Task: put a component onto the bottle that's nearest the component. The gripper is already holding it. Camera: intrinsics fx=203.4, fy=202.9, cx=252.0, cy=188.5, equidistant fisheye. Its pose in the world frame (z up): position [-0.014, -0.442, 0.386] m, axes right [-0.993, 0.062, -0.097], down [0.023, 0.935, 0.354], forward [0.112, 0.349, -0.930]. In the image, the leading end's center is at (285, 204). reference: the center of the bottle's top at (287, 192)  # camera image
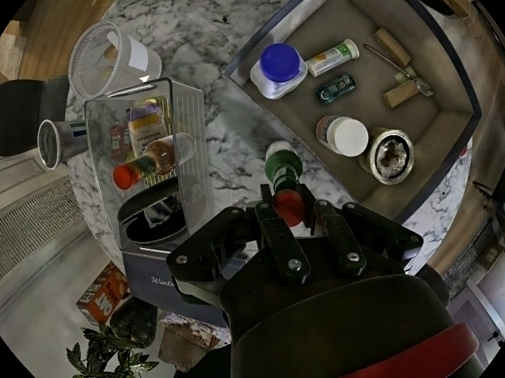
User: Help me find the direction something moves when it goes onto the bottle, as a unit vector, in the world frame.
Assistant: [0.00, 0.00, -1.00]
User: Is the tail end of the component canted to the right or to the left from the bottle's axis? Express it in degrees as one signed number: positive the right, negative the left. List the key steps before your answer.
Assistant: Leading end at (285, 204)
10 mm back along its center line: (288, 210)
If it were straight, that would be at (286, 209)
The difference has a component of 1.8 px to the right
At about 1.35 px/mm, that's 1.8 / 1.35 = 1.3 mm
Its tail end leans asin(1.3 / 10) = 7° that way, so its leading end points to the left
Final answer: 7
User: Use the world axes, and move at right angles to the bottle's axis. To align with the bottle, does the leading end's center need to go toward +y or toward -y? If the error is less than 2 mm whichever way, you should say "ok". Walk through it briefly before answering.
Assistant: Move to the right ≈ 3.2 mm, along [-0.99, -0.14, 0.00]
Move away from the viewer ≈ -0.9 mm, along [-0.14, 0.99, 0.00]
y: 3.2 × -0.14 + -0.9 × 0.99 = -1.3 mm
Final answer: ok
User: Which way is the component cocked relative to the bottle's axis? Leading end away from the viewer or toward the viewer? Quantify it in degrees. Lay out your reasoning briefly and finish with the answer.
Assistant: Leading end at (285, 204)
10 mm back along its center line: (288, 210)
If it were straight, that would be at (286, 209)
The difference has a component of 0.8 px away from the viewer
At about 1.2 px/mm, that's 0.8 / 1.2 = 0.7 mm
Its tail end leans asin(0.7 / 10) = 4° that way, so its leading end points toward the viewer
Final answer: 4° toward
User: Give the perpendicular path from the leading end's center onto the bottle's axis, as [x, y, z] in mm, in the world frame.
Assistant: [-3.1, -1.4, 0.0]
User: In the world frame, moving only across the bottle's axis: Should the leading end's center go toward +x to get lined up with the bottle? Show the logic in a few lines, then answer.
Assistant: Move to the right ≈ 3.2 mm, along [-0.99, -0.14, 0.00]
Move away from the viewer ≈ -0.9 mm, along [-0.14, 0.99, 0.00]
x: 3.2 × -0.99 + -0.9 × -0.14 = -3.0 mm
Final answer: No
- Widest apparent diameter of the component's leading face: 33 px
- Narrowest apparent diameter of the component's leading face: 29 px
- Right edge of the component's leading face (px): (301, 200)
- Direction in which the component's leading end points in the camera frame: [-0.05, -0.39, 0.92]
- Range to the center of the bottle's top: 17.8 cm
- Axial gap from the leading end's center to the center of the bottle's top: 20.3 mm
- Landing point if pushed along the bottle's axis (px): (284, 194)
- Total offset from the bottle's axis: 3.4 mm
